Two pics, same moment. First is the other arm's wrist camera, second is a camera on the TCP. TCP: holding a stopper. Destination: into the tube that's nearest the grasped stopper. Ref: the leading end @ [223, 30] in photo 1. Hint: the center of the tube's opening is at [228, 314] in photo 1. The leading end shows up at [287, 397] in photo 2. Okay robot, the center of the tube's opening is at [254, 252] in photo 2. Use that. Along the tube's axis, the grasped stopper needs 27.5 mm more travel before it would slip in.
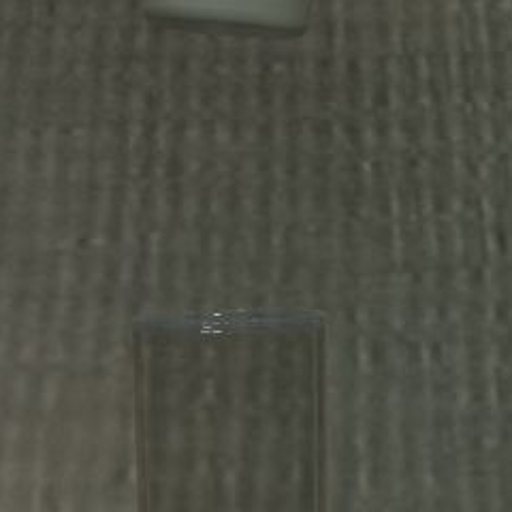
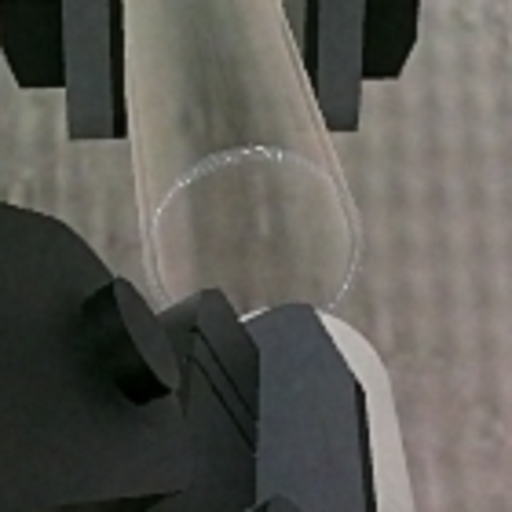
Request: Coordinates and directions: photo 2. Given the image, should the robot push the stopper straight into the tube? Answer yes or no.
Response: No. Tilt the stopper's tail end 7 degrees right and 4 degrees away from the camera, pivoting on its leading end. Then guide it straight in.
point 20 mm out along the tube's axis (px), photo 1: [224, 110]
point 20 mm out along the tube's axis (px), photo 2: [278, 354]
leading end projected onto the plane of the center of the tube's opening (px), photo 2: [253, 251]
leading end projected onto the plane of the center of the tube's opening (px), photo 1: [229, 314]
